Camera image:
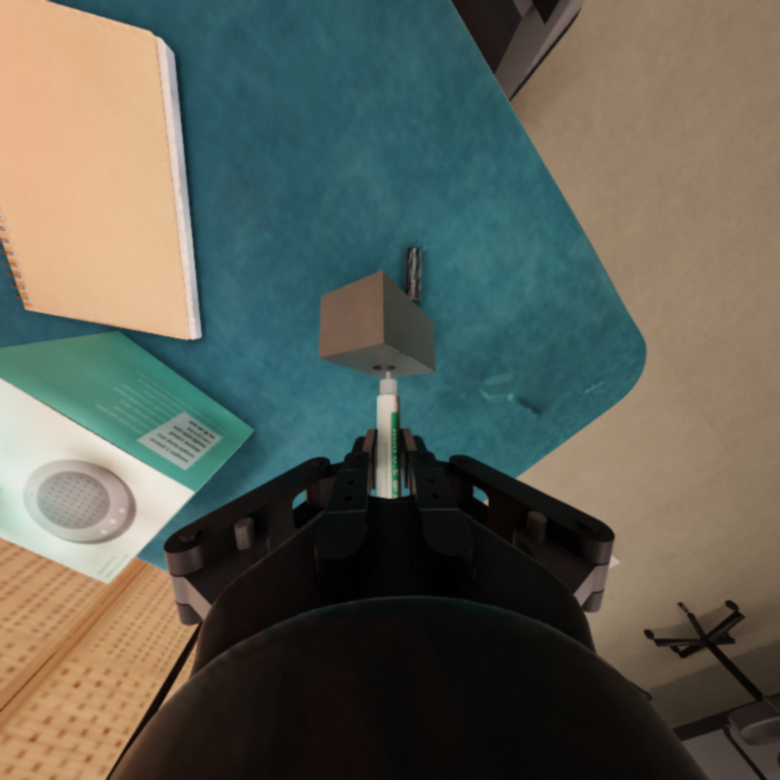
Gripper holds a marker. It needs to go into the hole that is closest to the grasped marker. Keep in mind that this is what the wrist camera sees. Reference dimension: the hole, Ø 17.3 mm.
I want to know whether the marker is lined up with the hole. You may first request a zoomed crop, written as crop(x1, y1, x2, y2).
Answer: crop(320, 310, 440, 430)
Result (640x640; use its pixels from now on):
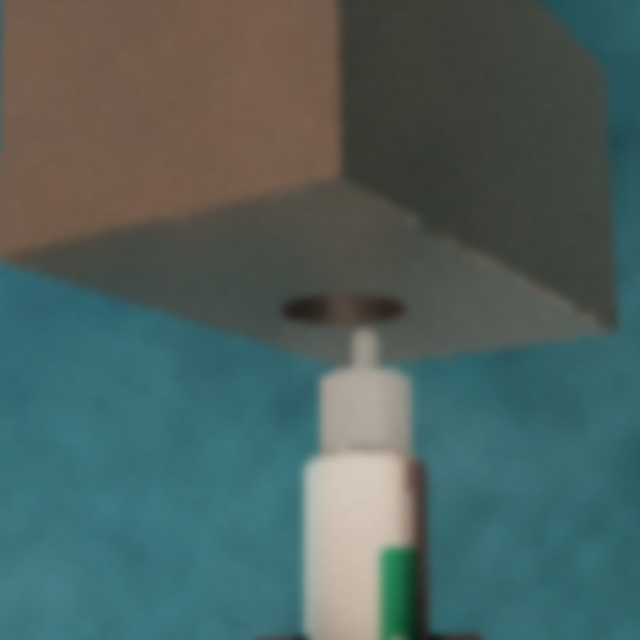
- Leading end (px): (364, 328)
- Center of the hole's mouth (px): (343, 310)
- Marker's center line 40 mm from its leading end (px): (367, 621)
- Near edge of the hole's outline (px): (342, 294)
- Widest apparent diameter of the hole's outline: 124 px
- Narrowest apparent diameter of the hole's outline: 31 px
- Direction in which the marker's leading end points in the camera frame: [-0.01, -0.97, 0.25]
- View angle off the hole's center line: 76°
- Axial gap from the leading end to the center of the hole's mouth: 3.2 mm
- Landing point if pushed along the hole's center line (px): (364, 306)
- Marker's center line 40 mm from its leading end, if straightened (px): (369, 622)
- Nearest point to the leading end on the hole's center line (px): (343, 332)

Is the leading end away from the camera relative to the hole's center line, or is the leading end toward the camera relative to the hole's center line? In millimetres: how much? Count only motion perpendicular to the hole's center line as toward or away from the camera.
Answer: Can't tell exactly from this view: somewhere between 6.0 mm toward and 7.0 mm away. A closer look or another angle would help.

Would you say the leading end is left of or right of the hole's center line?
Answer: Right

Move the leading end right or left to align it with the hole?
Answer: Left
